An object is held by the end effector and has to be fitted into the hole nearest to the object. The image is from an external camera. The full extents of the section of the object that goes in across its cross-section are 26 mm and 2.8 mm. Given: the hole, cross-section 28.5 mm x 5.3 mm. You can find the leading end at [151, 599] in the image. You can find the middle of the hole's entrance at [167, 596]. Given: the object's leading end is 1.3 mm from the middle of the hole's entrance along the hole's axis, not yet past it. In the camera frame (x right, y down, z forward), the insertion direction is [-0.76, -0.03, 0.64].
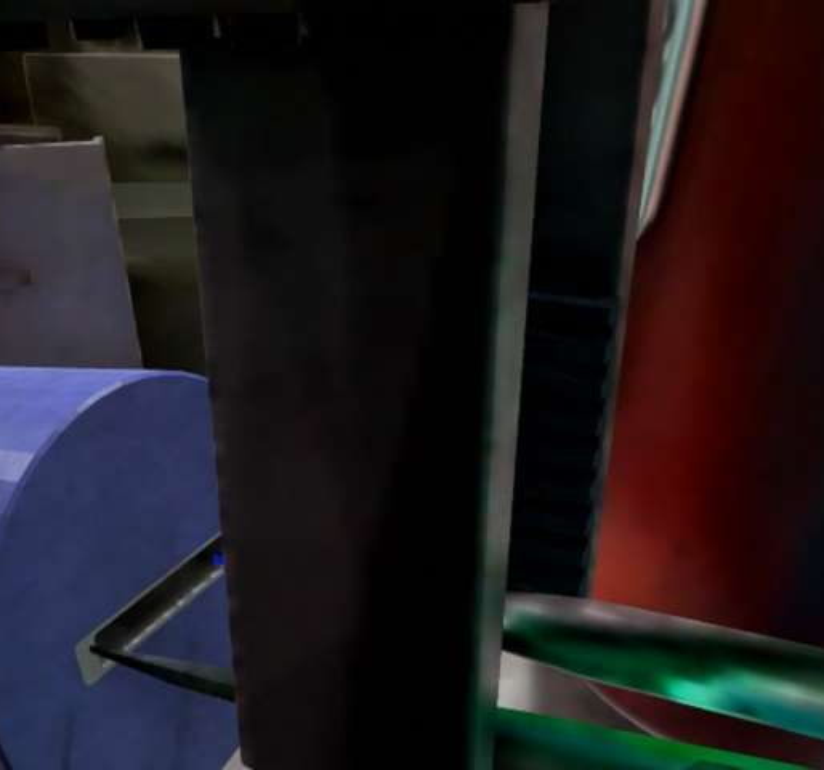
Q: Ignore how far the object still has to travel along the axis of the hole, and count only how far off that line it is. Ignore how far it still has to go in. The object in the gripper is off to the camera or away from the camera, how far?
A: To the camera, 4.6 mm.
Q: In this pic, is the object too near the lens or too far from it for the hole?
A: Too near
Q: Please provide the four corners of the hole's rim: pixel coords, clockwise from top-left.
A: [92, 636], [224, 531], [231, 562], [103, 670]
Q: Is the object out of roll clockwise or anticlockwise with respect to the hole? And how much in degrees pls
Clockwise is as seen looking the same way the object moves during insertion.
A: 2 degrees clockwise
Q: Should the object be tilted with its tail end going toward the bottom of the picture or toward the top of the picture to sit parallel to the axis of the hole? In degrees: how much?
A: 0 degrees
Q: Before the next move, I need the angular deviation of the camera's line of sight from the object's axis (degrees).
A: 49
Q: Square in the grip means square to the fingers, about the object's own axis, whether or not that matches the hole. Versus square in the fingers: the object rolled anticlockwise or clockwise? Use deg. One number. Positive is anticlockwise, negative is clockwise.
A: -1
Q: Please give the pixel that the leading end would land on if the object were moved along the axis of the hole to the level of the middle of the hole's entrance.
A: [145, 598]
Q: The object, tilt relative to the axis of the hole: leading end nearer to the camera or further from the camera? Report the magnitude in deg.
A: 1 degree nearer
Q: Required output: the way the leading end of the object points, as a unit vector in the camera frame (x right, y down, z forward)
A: [-0.78, -0.03, 0.63]
